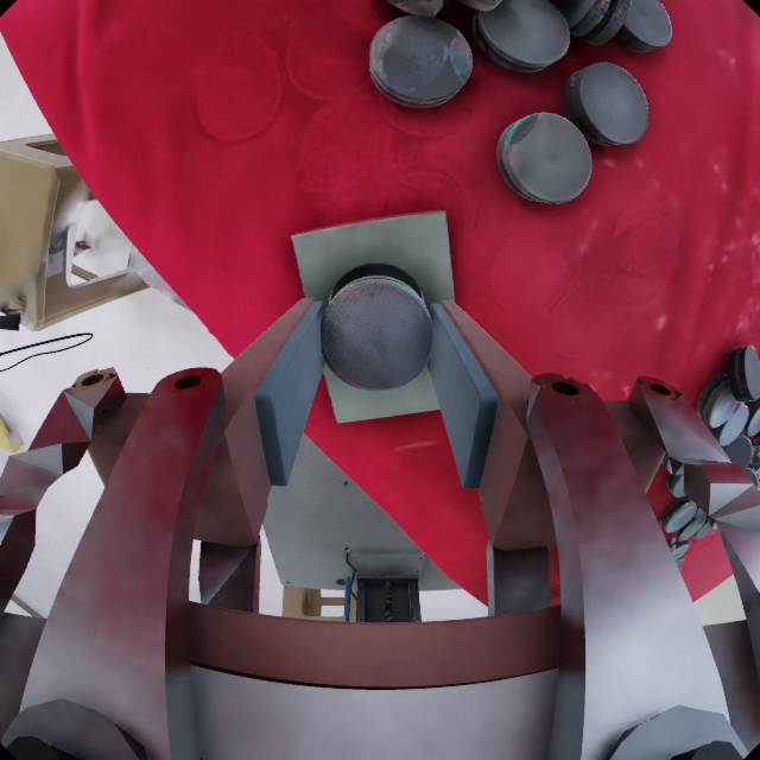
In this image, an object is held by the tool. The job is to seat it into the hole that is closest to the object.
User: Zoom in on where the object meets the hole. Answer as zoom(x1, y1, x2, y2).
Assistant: zoom(240, 260, 420, 440)
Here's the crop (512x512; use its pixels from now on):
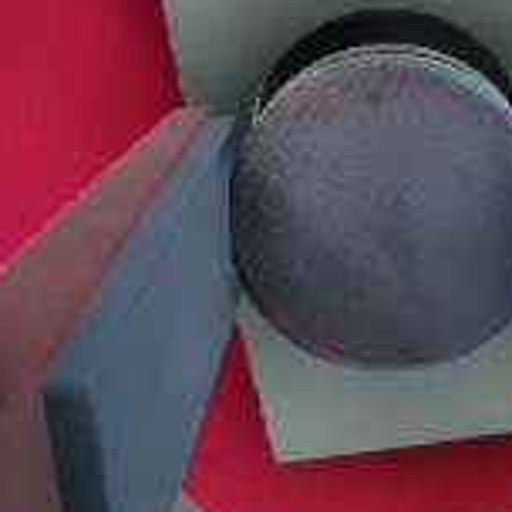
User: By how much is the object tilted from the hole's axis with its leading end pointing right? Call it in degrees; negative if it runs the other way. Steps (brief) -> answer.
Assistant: Leading end at (388, 190)
10 mm back along its center line: (388, 216)
If it were straight, that would be at (389, 225)
The difference has a component of 0.9 px left
At about 9.79 px/mm, that's 0.9 / 9.79 = 0.1 mm
Its back end leans asin(0.1 / 10) = 1° that way, so its leading end points right
Answer: +1
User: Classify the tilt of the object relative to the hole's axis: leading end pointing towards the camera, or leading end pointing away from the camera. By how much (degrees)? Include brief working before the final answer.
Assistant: If it were straight, the object would be seen about 21° from end-on
It's seen about 16° from end-on
Its back end leans 21 - 16 = 5° towards the camera, so its leading end points away from the camera
Answer: 5° away
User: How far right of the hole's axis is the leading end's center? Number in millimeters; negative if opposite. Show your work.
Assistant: Leading end at (388, 190), hole at (387, 143)
Gap along the axis ≈ 14.7 mm
Pushed straight in, it lands at (387, 148)
Its miss has a component of 0.2 px left
Scale that way ≈ 8.05 px/mm
Offset = 0.2 / 8.05 = 0.0 mm
Answer: 0.0
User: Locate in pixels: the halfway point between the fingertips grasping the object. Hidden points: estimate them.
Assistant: (388, 206)
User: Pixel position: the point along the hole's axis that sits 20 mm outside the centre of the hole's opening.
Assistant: (389, 202)
